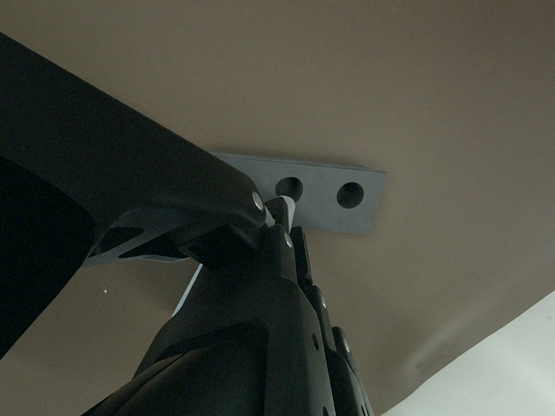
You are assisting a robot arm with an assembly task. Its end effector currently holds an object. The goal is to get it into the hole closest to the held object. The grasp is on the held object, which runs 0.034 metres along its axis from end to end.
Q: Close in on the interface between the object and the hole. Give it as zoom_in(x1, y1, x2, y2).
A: zoom_in(220, 150, 320, 250)
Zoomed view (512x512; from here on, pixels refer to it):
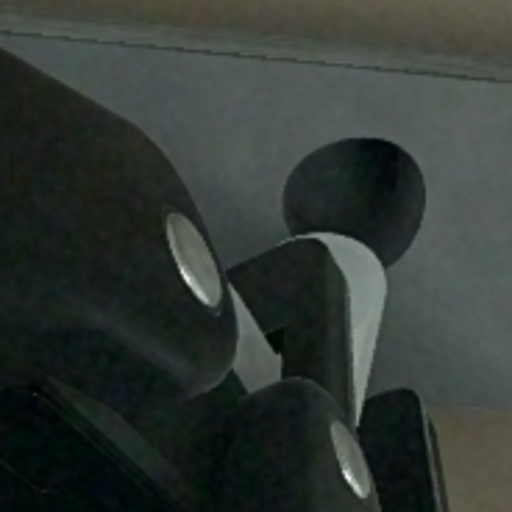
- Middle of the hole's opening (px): (355, 206)
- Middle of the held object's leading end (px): (322, 289)
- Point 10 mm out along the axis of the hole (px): (365, 228)
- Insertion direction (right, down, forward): [-0.06, -0.33, 0.94]
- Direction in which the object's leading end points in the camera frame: [0.16, -0.48, 0.86]
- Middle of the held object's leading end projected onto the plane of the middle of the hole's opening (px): (320, 280)
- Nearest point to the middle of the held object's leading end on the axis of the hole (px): (358, 213)
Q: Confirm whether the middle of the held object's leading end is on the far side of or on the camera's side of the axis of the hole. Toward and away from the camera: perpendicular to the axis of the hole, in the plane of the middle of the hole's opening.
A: Far side
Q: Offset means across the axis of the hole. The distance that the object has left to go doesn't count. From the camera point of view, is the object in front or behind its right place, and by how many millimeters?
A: Behind, 8 mm
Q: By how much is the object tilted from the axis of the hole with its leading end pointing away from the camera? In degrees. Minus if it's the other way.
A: -5
